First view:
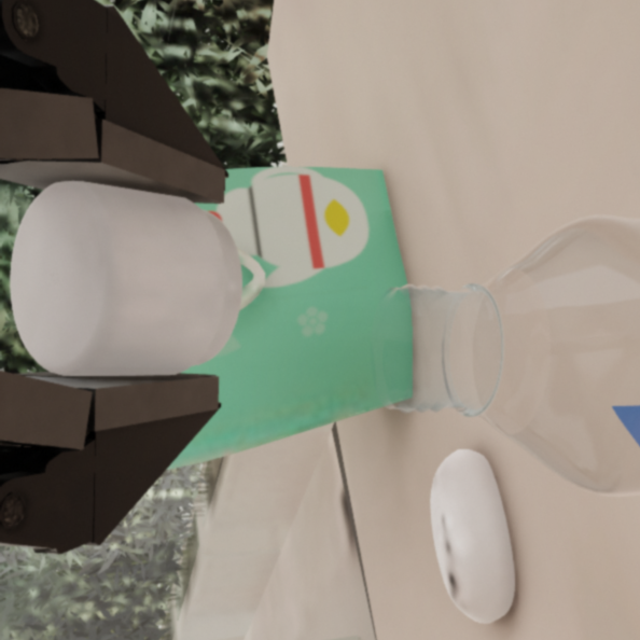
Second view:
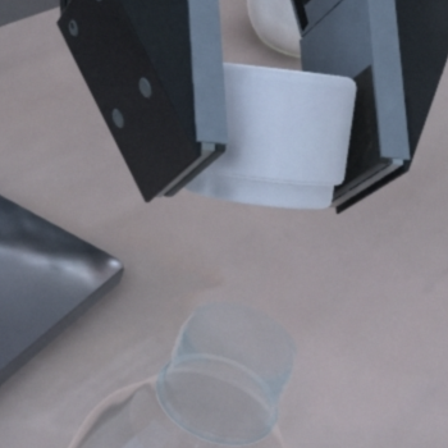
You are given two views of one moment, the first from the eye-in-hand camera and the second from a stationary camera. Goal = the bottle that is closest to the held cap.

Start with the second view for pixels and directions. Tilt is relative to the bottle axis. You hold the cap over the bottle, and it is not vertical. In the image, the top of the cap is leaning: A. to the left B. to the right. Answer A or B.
A
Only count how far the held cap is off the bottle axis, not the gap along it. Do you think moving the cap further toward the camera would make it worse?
Yes
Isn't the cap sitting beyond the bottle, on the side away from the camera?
No
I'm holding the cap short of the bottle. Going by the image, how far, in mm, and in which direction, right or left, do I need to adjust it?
8.2 mm, right
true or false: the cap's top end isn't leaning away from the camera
false
